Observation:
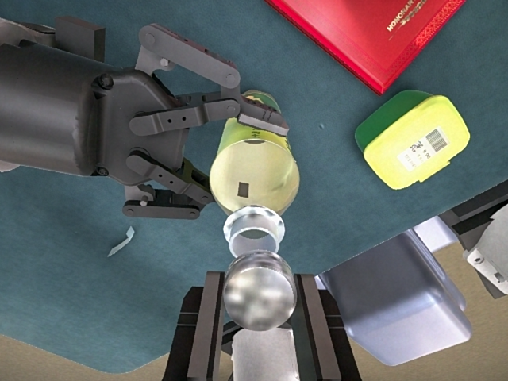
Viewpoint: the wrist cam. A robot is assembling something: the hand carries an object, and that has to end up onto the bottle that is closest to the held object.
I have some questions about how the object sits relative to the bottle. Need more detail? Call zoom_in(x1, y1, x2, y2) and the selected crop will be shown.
zoom_in(160, 140, 340, 320)
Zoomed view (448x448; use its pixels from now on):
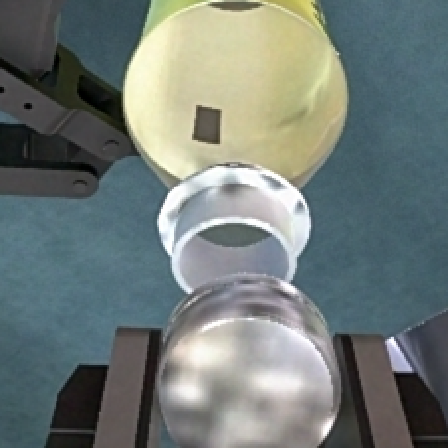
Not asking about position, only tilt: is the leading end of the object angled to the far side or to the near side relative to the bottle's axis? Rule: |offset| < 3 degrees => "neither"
far side
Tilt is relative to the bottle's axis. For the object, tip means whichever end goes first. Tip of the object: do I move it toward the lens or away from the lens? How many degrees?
Toward the lens, 24°
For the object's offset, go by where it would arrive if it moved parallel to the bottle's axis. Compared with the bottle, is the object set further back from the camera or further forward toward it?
Further forward
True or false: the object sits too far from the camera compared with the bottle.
False
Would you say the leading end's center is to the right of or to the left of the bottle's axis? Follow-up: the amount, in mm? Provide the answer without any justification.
right, 2 mm
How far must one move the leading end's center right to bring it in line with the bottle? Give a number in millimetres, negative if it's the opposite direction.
-2
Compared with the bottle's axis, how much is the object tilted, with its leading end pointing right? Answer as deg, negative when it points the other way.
-1
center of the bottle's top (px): [234, 265]
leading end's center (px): [246, 354]
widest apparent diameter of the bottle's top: 126 px
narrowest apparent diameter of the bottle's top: 91 px
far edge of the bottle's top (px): [235, 309]
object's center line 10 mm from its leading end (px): [248, 387]
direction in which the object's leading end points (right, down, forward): [-0.02, -0.16, 0.99]
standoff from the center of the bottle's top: 24 mm
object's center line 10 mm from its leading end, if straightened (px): [247, 409]
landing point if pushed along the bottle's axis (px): [243, 251]
